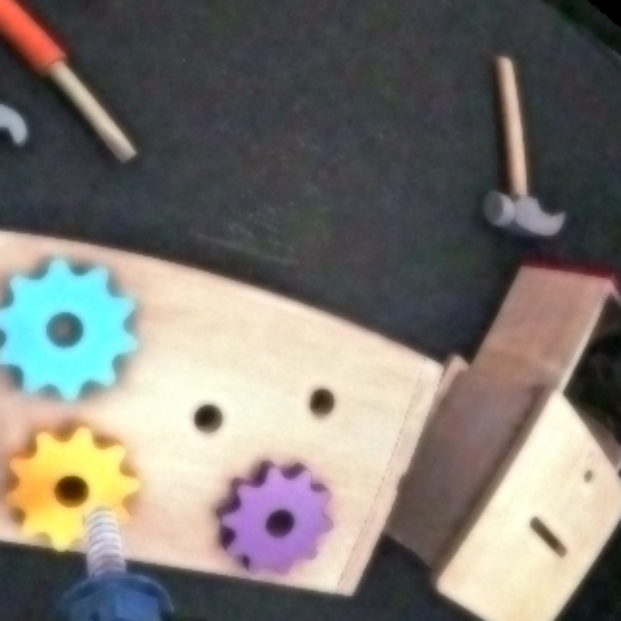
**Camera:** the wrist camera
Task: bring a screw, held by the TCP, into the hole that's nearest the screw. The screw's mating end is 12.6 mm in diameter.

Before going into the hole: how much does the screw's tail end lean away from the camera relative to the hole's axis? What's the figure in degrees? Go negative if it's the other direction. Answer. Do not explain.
+13.6
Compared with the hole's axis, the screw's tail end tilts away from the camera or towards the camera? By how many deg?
away, 13.6°
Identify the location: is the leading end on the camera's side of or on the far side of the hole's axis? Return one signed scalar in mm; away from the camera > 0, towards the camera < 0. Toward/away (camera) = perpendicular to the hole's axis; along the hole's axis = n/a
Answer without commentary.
+1.1
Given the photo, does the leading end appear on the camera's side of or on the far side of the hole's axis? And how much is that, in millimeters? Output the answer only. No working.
far side, 1.1 mm
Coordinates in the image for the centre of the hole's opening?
(71, 492)
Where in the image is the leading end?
(98, 517)
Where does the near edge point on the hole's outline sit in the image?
(70, 475)
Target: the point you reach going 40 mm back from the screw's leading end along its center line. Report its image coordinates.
(109, 599)
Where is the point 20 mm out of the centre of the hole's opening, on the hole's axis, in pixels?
(72, 511)
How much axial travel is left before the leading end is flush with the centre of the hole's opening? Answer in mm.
24.2 mm
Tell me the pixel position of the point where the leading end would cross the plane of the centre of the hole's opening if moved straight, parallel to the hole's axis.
(95, 492)
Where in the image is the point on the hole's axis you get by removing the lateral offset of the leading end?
(72, 516)
